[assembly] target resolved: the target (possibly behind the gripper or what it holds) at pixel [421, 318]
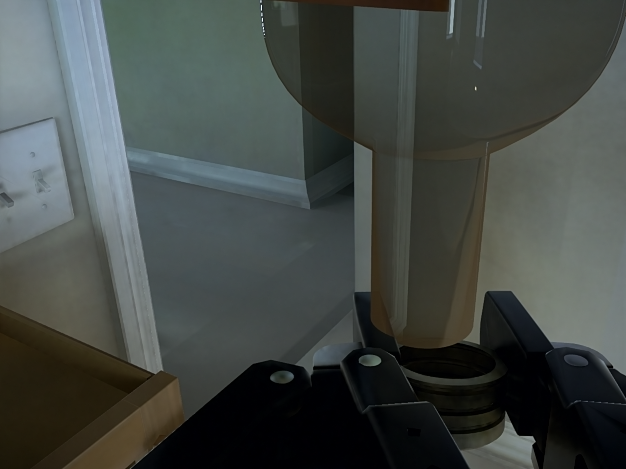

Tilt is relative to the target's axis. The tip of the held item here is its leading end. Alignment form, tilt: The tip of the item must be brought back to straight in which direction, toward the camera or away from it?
The tip must be brought back 15° toward the camera.
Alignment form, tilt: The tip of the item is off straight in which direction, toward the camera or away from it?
The tip is off straight by 15° away from the camera.
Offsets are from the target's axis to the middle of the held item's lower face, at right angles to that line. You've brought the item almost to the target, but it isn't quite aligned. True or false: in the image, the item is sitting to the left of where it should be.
False
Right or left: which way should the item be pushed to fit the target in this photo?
It should be pushed to the left.
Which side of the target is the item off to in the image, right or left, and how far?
Right, 6.2 mm
